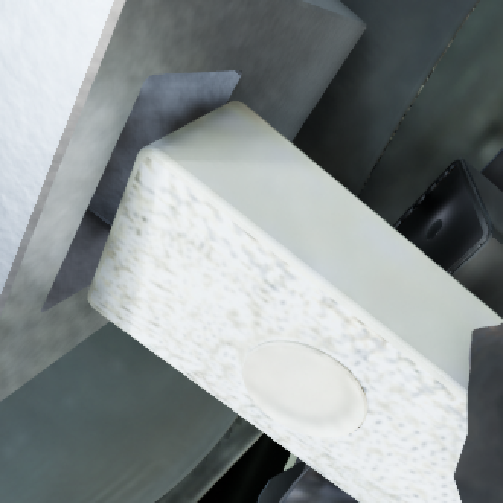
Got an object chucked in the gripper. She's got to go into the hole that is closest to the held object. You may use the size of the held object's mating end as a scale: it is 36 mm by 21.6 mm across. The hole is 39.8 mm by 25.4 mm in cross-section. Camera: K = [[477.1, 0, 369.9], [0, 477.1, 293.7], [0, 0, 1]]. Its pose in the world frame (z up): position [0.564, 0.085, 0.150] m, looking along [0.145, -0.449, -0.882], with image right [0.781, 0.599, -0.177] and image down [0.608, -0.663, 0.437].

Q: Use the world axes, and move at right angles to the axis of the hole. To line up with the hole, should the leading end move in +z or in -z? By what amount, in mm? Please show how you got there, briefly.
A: Move down in the image ≈ -0.6 mm, along [0.00, -0.83, 0.55]
Move away from the camera ≈ -2.8 mm, along [0.00, -0.55, -0.83]
z: -0.6 × 0.55 + -2.8 × -0.83 = 2.0 mm
Answer: +z, 2.0 mm
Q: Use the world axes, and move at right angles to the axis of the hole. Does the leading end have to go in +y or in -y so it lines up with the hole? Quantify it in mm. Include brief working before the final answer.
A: Move down in the image ≈ -0.6 mm, along [0.00, -0.83, 0.55]
Move away from the camera ≈ -2.8 mm, along [0.00, -0.55, -0.83]
y: -0.6 × -0.83 + -2.8 × -0.55 = 2.0 mm
Answer: +y, 2.0 mm
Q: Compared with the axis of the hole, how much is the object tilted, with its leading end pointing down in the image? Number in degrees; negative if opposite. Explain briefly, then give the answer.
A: Leading end at [155, 201]
50 mm back along its center line: [401, 387]
If it were straight, that would be at [403, 388]
The difference has a component of 0.9 px down in the image
At about 5.87 px/mm, that's 0.9 / 5.87 = 0.2 mm
Its back end leans asin(0.2 / 50) = 0° that way
Answer: 0
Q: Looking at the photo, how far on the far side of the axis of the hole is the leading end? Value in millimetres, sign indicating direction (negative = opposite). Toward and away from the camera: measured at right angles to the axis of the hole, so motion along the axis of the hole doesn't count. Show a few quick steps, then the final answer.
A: Leading end at [155, 201], hole at [145, 188]
Gap along the axis ≈ 1.4 mm
Pushed straight in, it lands at [147, 195]
Its miss has a component of 6.5 px away from the camera
Scale that way ≈ 2.3 px/mm
Offset = 6.5 / 2.3 = 2.8 mm
Answer: 2.8
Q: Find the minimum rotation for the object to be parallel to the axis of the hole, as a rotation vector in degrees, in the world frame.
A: [0, -1, 1]
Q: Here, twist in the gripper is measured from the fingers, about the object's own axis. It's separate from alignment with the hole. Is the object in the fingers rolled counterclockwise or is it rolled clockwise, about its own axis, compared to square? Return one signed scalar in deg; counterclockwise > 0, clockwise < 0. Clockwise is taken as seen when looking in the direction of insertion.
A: 1
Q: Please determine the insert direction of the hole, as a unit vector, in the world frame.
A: [-1.00, 0.00, 0.00]
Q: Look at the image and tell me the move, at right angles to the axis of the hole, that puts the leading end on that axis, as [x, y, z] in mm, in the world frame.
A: [0.0, 2.1, 2.0]
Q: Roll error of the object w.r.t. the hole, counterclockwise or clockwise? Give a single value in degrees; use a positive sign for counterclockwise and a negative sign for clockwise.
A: 13
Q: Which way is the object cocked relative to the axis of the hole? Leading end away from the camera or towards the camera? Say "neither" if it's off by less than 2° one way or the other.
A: neither
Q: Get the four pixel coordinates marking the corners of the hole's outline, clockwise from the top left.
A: [147, 74], [244, 70], [143, 252], [38, 315]
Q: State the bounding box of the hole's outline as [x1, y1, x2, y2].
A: [38, 70, 244, 315]
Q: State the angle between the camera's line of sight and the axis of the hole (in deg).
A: 71°
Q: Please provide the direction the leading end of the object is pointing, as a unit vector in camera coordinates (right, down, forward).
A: [-0.77, -0.61, -0.17]
